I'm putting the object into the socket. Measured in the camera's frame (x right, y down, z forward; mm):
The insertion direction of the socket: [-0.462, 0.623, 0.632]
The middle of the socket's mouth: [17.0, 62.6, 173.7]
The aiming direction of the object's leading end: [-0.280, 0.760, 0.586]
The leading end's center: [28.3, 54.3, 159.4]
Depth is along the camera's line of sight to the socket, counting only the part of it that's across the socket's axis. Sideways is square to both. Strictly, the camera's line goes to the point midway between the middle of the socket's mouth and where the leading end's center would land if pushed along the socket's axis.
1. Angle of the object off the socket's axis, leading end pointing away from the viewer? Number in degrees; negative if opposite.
4

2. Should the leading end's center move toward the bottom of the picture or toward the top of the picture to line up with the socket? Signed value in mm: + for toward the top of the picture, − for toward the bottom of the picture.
4.8

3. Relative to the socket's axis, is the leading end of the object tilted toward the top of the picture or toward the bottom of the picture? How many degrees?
13° down
